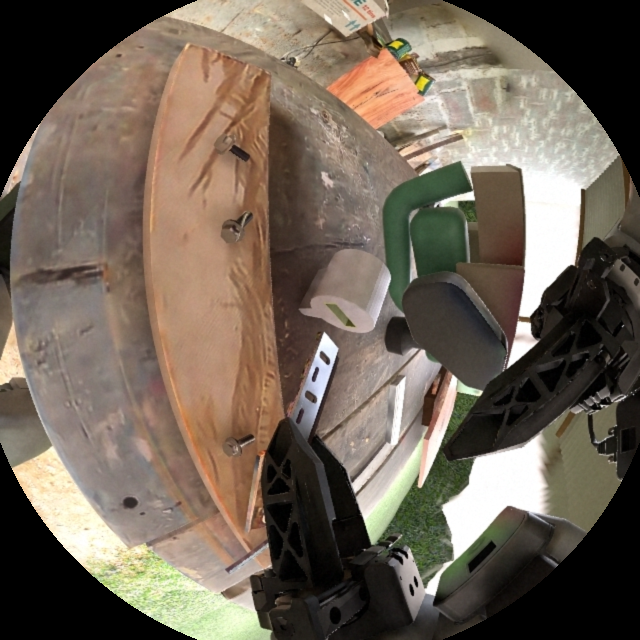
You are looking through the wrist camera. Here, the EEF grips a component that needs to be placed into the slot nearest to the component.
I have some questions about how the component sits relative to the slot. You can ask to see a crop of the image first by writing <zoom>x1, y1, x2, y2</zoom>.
<zoom>240, 230, 450, 440</zoom>
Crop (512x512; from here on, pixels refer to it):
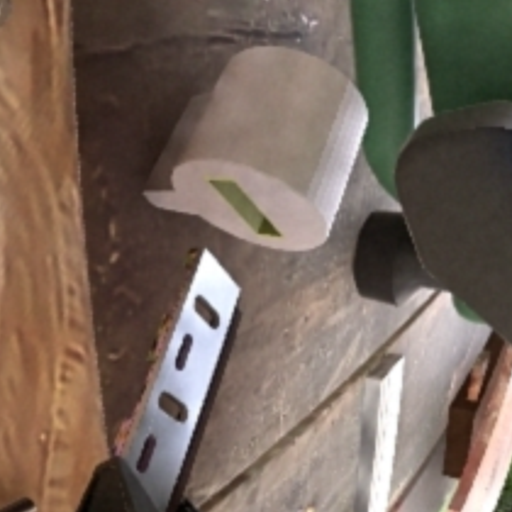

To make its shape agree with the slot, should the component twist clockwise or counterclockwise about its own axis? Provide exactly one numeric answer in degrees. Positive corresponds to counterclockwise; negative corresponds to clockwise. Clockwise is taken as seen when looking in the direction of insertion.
-0.5

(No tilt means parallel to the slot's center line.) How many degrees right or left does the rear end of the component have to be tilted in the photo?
4.2° left.

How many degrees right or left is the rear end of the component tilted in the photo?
4.2° right.

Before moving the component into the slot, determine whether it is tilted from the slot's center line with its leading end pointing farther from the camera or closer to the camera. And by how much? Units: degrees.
Farther, 12.2 degrees

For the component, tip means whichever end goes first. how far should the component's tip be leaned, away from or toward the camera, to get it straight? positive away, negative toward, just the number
-12.2°

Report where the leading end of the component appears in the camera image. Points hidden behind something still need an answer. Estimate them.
(220, 273)

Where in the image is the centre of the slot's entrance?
(247, 209)

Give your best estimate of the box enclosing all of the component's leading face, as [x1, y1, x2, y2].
[190, 247, 240, 297]

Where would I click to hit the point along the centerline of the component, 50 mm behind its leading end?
(154, 458)

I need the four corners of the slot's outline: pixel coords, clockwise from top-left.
(208, 180), (235, 181), (282, 236), (257, 233)

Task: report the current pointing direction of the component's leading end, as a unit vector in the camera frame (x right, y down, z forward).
[0.31, -0.78, 0.54]

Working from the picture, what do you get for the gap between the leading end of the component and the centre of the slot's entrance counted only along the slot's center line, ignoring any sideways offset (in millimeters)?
19.6 mm

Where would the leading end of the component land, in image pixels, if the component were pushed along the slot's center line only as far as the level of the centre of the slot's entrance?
(248, 209)

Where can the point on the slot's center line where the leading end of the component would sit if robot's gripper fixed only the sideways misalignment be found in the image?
(218, 273)

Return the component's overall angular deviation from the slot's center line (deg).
12.9 degrees
